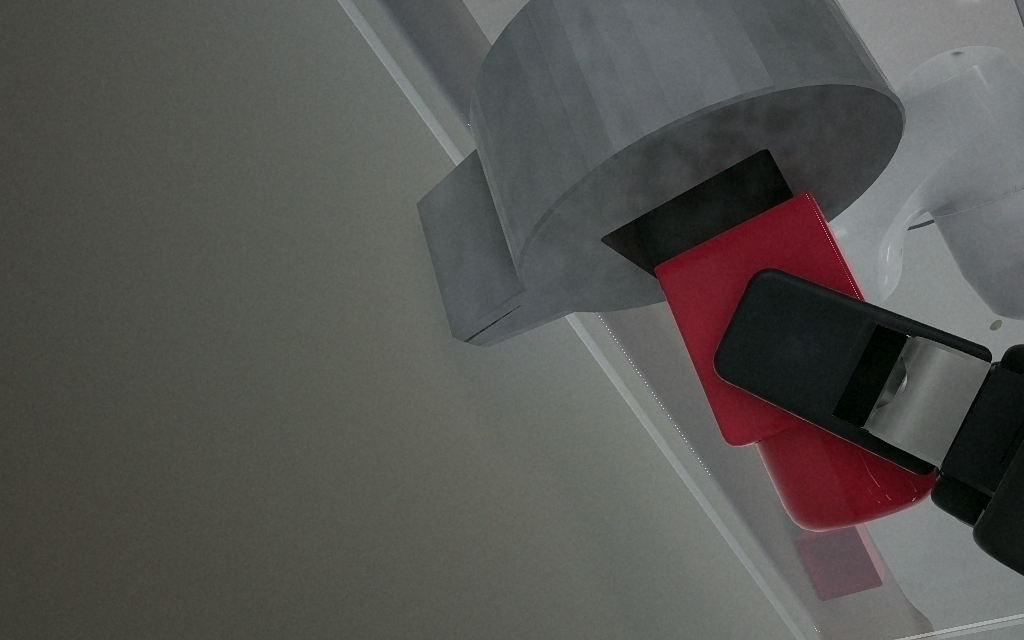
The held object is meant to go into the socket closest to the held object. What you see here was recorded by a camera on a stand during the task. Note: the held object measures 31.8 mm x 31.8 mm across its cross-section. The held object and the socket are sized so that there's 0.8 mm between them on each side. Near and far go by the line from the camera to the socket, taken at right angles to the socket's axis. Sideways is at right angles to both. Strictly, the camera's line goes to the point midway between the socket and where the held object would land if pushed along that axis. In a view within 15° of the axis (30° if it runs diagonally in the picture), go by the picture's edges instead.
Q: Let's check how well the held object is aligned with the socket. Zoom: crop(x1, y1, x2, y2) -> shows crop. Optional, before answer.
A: crop(320, 0, 940, 620)
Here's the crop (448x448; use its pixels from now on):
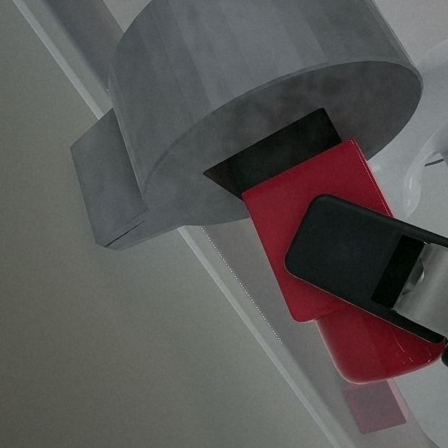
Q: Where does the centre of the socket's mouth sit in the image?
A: [277, 161]
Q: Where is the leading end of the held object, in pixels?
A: [307, 178]
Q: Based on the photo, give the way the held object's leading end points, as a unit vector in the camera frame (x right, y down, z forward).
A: [-0.30, -0.90, 0.30]
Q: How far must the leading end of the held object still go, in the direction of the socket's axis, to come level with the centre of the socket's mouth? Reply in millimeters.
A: 4 mm
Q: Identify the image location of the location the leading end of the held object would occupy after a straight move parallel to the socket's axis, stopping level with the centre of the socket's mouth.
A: [302, 167]
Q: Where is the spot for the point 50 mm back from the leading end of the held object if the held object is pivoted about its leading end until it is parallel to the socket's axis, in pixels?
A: [386, 346]
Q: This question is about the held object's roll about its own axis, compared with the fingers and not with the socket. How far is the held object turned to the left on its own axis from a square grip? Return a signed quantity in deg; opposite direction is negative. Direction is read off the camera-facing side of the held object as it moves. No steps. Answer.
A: 0
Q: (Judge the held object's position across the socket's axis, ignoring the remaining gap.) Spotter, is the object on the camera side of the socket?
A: No
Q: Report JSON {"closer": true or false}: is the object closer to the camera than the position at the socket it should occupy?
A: {"closer": false}
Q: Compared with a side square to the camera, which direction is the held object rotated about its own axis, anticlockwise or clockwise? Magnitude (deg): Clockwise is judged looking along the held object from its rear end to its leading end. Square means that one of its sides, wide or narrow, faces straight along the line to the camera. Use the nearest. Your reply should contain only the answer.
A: Anticlockwise, 7 degrees
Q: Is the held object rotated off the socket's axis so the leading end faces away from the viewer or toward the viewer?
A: Toward
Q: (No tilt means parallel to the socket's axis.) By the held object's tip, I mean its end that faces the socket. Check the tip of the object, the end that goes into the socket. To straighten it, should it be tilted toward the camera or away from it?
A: Away from it
